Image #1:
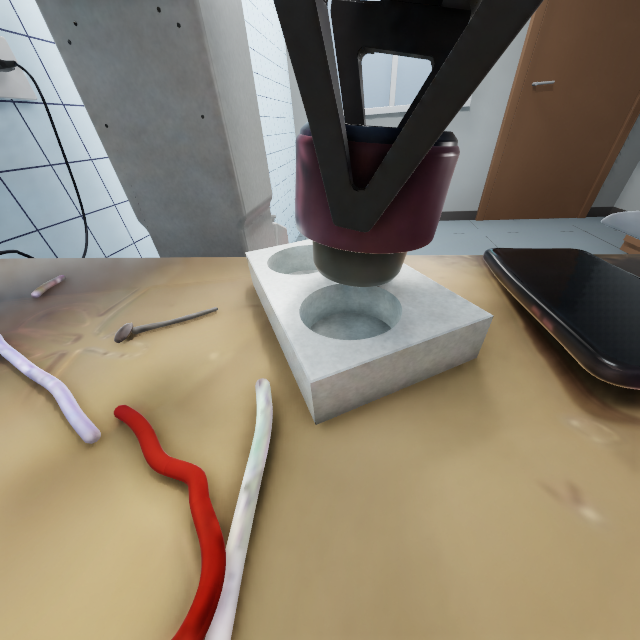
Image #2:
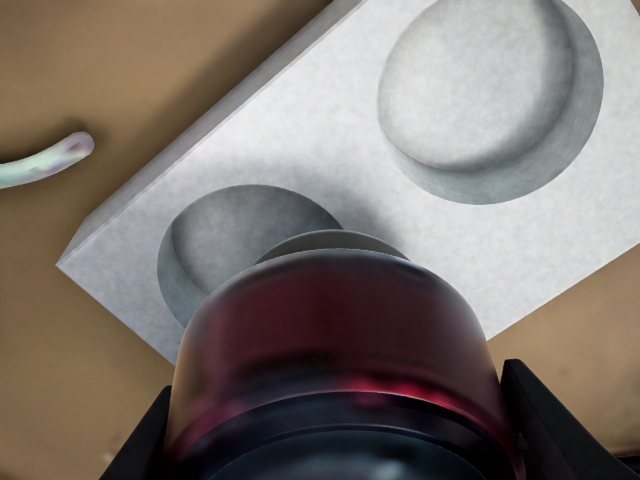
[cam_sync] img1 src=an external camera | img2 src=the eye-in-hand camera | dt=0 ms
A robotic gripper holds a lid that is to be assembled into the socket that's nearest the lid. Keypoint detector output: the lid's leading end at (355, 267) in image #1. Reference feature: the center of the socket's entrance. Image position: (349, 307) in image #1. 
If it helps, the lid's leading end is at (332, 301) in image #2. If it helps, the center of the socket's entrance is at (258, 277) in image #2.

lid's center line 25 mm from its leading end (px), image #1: (362, 223)
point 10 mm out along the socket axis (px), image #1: (349, 291)
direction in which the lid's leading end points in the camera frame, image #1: [-0.06, 0.79, 0.61]
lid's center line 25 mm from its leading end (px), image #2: (337, 372)
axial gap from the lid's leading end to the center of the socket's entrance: 14 mm
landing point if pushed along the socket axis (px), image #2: (330, 273)
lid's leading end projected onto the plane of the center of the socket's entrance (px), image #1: (355, 289)
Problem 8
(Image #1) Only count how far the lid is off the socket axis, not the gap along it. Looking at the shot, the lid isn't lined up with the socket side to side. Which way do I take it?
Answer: Left
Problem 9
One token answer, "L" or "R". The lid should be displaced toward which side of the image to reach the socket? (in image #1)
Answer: L
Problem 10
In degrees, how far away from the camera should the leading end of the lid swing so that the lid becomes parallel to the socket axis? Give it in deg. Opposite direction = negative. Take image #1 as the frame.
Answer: -1
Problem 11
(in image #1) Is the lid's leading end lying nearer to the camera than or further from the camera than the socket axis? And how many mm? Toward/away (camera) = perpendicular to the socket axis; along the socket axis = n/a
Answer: 19 mm further
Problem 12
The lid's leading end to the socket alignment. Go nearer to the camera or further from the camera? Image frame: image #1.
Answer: nearer
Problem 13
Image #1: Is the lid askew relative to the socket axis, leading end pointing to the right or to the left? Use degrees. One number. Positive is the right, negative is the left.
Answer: -7
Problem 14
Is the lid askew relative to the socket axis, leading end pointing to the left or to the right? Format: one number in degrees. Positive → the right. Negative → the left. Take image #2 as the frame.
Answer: -1
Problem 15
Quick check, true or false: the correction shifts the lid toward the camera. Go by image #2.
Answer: False
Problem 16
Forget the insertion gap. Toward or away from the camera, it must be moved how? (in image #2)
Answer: Away from the camera
